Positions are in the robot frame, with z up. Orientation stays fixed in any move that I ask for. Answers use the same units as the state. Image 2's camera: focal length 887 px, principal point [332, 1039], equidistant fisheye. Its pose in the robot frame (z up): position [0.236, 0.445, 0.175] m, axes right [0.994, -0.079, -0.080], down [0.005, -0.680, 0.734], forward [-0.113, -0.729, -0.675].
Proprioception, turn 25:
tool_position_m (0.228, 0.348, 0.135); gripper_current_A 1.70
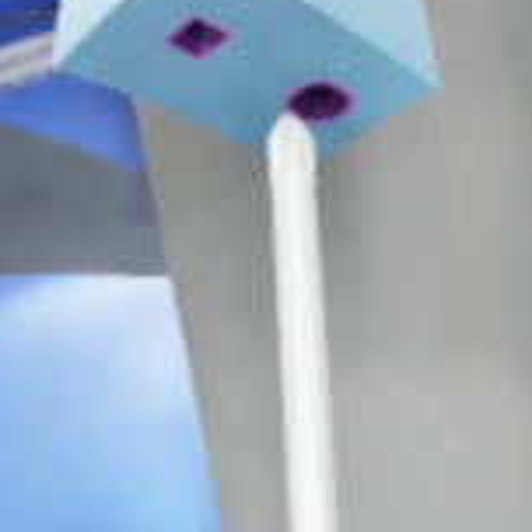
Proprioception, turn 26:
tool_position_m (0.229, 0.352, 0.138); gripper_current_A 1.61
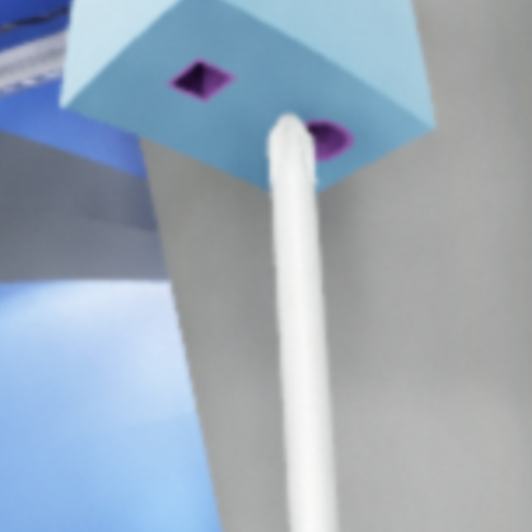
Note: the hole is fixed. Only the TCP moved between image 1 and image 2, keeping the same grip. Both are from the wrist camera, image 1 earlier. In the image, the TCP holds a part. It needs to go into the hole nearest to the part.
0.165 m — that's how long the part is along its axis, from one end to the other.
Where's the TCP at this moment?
(0.229, 0.352, 0.138)

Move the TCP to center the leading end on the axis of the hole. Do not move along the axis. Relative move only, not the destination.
(0.003, -0.003, -0.004)

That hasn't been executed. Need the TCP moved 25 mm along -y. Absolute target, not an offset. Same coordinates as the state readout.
(0.229, 0.327, 0.138)

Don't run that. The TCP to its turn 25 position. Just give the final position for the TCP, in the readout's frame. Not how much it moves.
(0.228, 0.348, 0.135)
